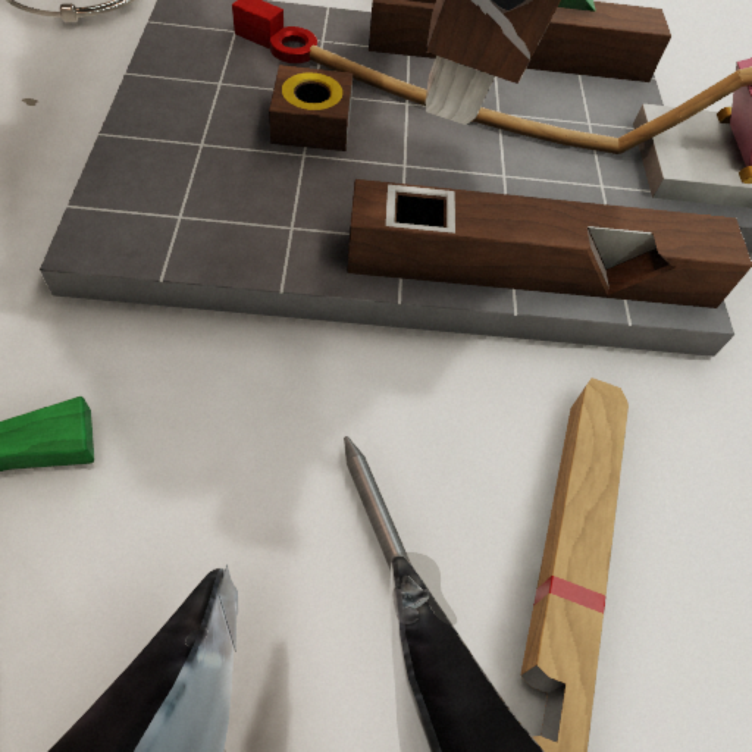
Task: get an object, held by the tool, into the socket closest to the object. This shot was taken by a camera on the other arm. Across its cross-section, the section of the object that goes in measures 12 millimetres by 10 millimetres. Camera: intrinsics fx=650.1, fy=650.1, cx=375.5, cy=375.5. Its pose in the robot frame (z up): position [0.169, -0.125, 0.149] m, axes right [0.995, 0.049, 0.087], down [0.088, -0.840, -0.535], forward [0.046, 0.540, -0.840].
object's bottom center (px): (446, 108)
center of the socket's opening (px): (420, 208)
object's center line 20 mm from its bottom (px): (481, 26)
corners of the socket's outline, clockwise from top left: (396, 190), (445, 195), (446, 226), (394, 221)
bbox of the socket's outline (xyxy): [394, 190, 446, 226]
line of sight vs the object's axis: 57°
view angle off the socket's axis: 48°
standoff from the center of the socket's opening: 27.7 mm
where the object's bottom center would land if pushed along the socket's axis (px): (428, 200)

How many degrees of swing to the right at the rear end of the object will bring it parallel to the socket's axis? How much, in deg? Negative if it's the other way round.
-11

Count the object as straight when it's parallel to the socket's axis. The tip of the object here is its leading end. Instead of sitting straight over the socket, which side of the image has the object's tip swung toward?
Left

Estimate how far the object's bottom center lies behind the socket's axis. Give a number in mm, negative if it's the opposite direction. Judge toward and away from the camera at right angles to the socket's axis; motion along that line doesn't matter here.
3.5

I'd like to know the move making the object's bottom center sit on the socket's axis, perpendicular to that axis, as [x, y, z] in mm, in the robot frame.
[-1.9, -3.2, 0.0]

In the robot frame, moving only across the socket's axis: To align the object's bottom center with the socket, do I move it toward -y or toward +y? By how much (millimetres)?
-y, 3.2 mm

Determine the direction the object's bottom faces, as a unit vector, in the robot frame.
[-0.18, 0.01, -0.98]

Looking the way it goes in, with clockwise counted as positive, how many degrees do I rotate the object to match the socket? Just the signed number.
-5

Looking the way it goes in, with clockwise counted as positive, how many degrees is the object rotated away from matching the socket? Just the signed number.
+5
